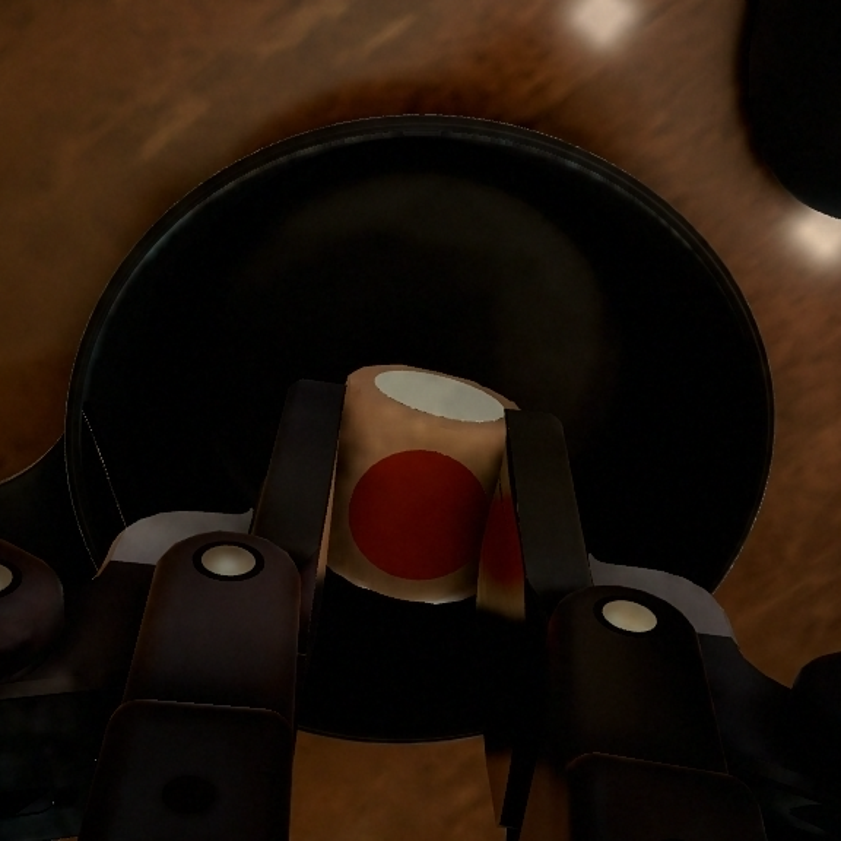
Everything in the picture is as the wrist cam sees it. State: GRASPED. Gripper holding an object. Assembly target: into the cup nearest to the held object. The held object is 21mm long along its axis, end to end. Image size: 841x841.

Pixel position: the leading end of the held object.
[417, 448]
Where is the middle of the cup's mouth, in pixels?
[416, 453]
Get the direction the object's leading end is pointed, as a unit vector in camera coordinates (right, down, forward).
[0.04, -0.31, 0.95]
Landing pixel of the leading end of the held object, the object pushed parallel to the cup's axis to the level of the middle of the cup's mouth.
[417, 448]
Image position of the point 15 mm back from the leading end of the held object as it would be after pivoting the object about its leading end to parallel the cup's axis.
[419, 494]
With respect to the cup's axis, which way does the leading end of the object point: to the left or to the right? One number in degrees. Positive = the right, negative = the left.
0.1
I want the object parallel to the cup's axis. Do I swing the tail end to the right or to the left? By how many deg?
0.1° right
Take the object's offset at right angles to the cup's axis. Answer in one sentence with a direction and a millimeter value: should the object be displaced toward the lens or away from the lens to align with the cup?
It should be displaced 0.7 mm away from the lens.
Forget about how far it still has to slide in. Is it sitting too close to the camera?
Yes
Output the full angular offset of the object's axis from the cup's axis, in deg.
0.4
